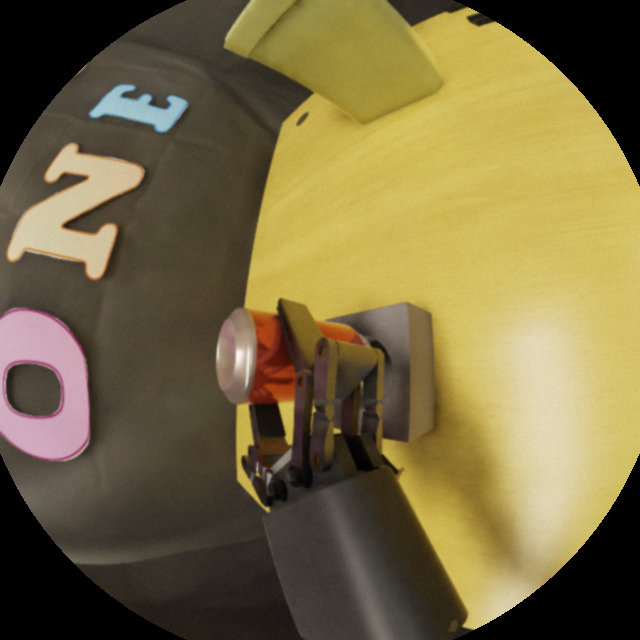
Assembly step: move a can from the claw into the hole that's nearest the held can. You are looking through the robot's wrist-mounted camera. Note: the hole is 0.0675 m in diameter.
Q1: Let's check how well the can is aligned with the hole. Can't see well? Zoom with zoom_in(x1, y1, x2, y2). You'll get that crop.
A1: zoom_in(170, 220, 430, 480)
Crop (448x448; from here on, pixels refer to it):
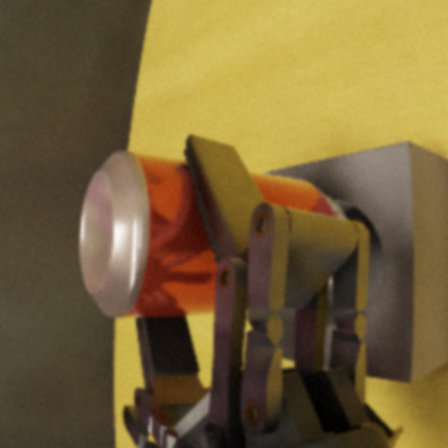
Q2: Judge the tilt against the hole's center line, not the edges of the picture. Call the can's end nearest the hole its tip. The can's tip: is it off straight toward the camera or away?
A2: Toward, by 4°.
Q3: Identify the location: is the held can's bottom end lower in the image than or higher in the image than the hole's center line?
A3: Higher
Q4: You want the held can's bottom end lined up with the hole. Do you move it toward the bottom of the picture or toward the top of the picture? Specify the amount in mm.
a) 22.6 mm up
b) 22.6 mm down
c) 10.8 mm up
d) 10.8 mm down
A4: d
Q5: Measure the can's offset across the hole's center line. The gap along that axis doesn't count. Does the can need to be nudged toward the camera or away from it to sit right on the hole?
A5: Toward it
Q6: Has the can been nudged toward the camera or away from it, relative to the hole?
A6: Away from it
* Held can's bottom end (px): [312, 243]
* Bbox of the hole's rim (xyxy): [282, 200, 383, 328]
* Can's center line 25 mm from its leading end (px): [276, 242]
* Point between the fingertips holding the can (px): [174, 201]
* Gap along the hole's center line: 3.9 mm
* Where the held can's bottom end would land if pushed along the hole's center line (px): [317, 244]
